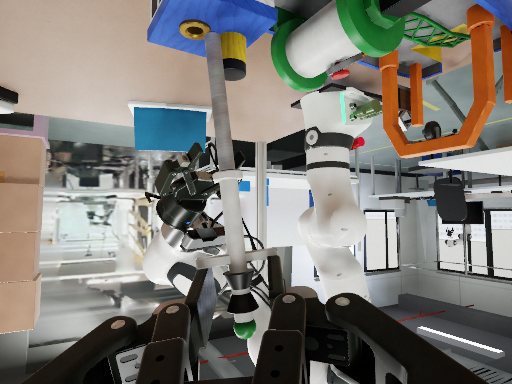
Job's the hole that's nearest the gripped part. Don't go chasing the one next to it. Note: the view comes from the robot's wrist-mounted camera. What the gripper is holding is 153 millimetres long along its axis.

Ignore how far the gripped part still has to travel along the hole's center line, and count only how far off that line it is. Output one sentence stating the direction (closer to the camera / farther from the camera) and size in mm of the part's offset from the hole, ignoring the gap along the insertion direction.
The part is 10.8 mm closer to the camera.

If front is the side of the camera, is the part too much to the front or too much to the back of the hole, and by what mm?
Too much to the front, 10.8 mm.

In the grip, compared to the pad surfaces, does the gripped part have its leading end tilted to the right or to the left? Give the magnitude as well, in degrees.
1° left
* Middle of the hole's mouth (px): (195, 32)
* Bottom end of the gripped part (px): (211, 33)
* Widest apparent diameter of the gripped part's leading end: 15 px
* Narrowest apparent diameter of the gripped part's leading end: 8 px
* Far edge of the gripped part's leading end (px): (211, 37)
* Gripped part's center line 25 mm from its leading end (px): (217, 80)
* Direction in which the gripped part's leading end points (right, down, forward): [-0.12, -0.99, 0.06]
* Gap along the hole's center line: 5.9 mm
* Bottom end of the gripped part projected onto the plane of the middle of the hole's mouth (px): (211, 22)
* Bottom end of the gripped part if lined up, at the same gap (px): (195, 42)
